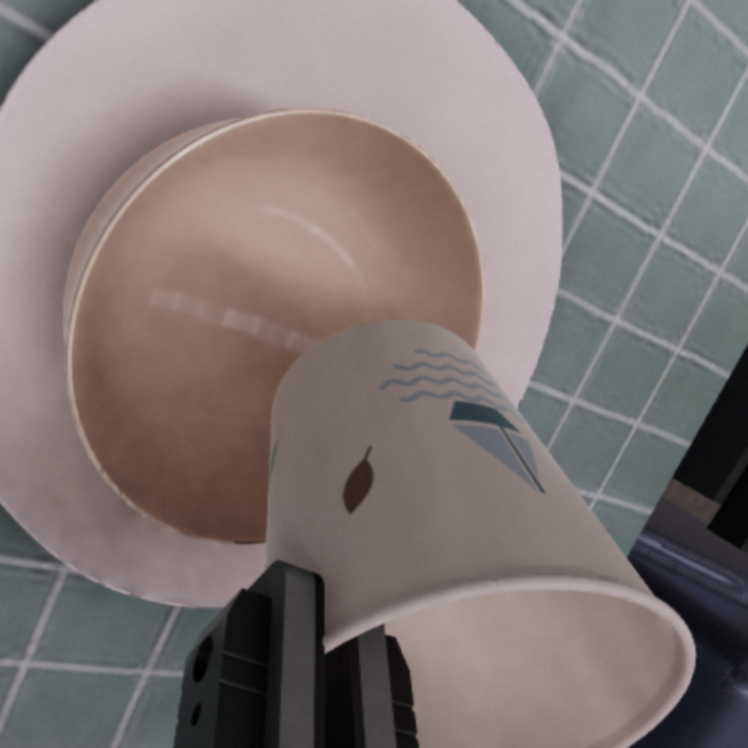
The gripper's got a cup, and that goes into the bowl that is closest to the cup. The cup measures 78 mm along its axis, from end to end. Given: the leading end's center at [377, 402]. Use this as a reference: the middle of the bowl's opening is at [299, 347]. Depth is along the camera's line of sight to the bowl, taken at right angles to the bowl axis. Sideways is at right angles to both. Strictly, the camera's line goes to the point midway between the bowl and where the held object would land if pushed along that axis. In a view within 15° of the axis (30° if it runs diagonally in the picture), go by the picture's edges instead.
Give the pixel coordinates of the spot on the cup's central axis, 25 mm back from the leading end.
[401, 479]
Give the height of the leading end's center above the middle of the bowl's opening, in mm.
23
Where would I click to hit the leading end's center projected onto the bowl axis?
[342, 380]
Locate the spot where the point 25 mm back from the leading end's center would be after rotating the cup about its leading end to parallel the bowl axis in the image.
[438, 448]
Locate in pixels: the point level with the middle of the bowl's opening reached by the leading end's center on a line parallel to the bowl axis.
[332, 367]
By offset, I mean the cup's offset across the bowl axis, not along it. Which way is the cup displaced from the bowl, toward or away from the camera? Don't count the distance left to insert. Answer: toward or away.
away
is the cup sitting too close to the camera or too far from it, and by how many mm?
too far from the camera, 12 mm
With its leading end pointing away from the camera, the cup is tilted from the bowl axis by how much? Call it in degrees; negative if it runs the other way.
2
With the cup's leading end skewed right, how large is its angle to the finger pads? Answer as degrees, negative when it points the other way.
-5
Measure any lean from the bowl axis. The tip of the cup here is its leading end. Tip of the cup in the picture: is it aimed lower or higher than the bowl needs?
higher
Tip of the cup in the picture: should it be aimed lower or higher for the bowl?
lower
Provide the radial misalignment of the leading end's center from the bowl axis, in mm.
12
